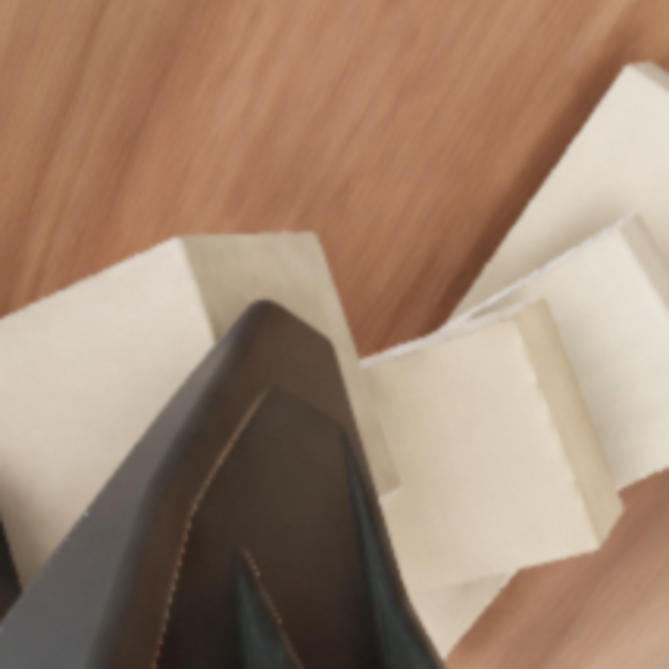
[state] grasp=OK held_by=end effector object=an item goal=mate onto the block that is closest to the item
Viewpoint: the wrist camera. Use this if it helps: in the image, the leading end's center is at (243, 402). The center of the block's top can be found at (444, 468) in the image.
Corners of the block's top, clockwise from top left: (298, 390), (512, 315), (602, 551), (383, 604)
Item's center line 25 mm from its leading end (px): (119, 437)
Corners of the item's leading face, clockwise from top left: (98, 325), (317, 230), (406, 488), (177, 557)
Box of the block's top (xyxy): [298, 315, 602, 604]
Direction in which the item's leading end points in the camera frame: [0.50, -0.17, 0.85]
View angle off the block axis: 25°
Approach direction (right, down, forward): [0.47, -0.28, 0.83]
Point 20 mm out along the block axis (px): (386, 521)
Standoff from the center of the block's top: 19.8 mm
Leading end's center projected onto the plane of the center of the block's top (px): (314, 363)
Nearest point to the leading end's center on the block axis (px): (387, 520)
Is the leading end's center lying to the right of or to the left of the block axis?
Left
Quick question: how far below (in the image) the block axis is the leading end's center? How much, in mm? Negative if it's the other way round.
-10.8
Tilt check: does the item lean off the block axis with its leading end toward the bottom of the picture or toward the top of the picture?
Down
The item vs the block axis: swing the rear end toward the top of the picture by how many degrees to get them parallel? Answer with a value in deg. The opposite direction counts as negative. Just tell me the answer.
-6
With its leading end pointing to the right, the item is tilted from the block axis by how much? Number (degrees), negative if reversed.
2
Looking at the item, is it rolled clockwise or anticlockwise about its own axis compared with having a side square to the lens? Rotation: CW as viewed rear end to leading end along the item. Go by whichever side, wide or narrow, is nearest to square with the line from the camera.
Anticlockwise
